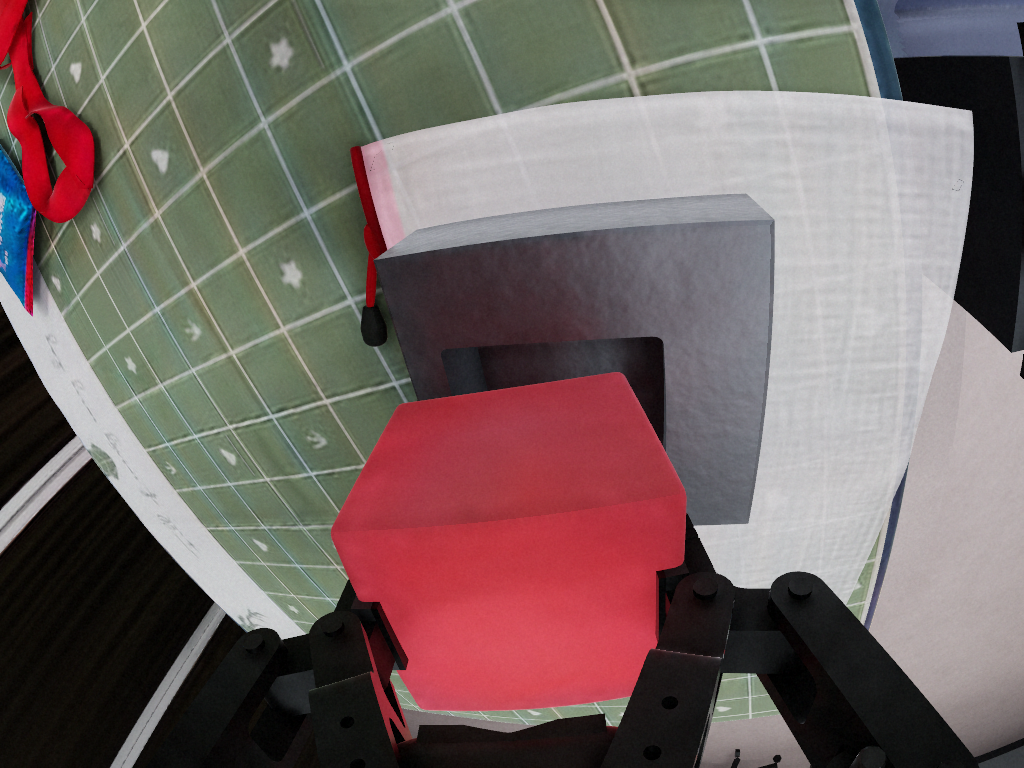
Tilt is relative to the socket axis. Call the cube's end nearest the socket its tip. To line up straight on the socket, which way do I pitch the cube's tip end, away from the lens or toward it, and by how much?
Toward the lens, 13°

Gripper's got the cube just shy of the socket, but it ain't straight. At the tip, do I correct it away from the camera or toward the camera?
Toward

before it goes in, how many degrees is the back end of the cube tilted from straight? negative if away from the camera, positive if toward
+13°

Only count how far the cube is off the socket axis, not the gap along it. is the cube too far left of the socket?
yes

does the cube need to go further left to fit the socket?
no

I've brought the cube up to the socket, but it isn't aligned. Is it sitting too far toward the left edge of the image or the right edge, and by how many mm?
The left edge, 8.0 mm

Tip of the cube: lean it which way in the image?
Right

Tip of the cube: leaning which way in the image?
Left

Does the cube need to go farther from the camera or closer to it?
Closer to the camera, by 3.1 mm.
